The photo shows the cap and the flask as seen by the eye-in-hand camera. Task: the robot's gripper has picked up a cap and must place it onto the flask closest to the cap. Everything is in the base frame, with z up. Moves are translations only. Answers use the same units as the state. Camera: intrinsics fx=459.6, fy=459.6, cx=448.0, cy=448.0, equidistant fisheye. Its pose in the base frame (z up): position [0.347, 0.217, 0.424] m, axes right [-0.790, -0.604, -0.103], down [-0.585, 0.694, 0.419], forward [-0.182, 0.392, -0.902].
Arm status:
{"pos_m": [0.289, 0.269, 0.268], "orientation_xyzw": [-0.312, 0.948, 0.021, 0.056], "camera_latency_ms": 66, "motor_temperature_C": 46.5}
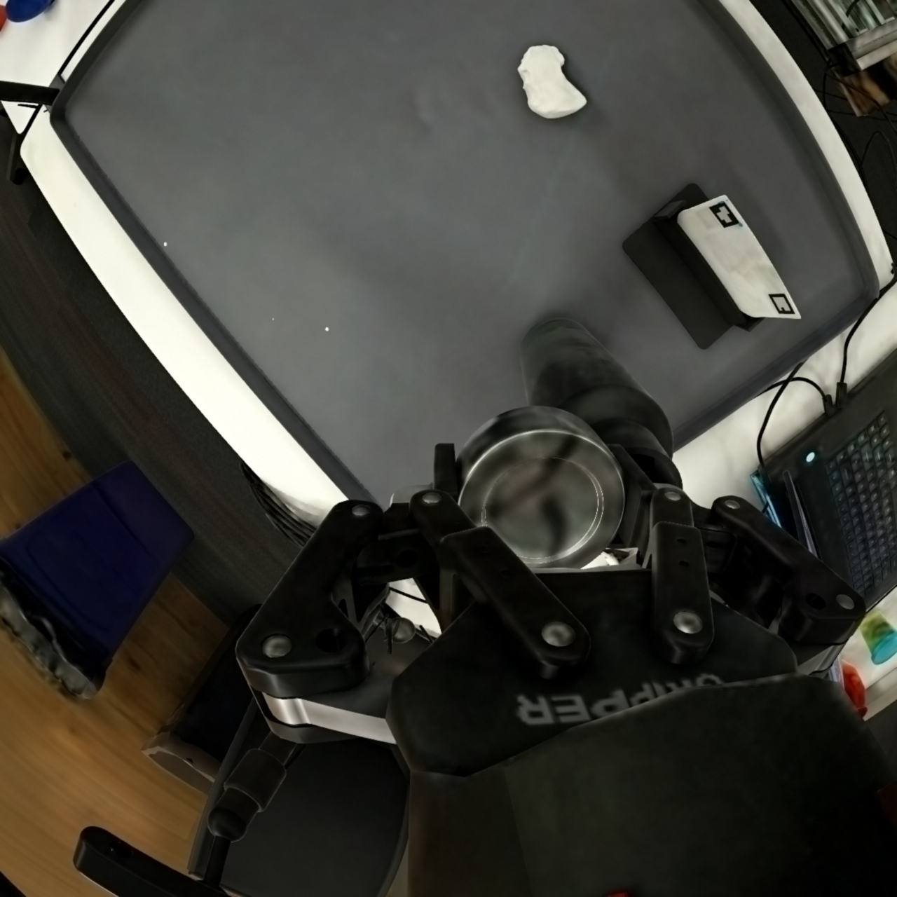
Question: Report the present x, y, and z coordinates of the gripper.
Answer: [0.289, 0.269, 0.268]
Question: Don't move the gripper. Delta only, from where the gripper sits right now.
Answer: [0.000, 0.000, 0.000]
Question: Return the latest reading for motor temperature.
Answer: 46.5 C
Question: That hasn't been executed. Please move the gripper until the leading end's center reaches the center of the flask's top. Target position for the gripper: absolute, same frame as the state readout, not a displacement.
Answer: [0.246, 0.256, 0.253]
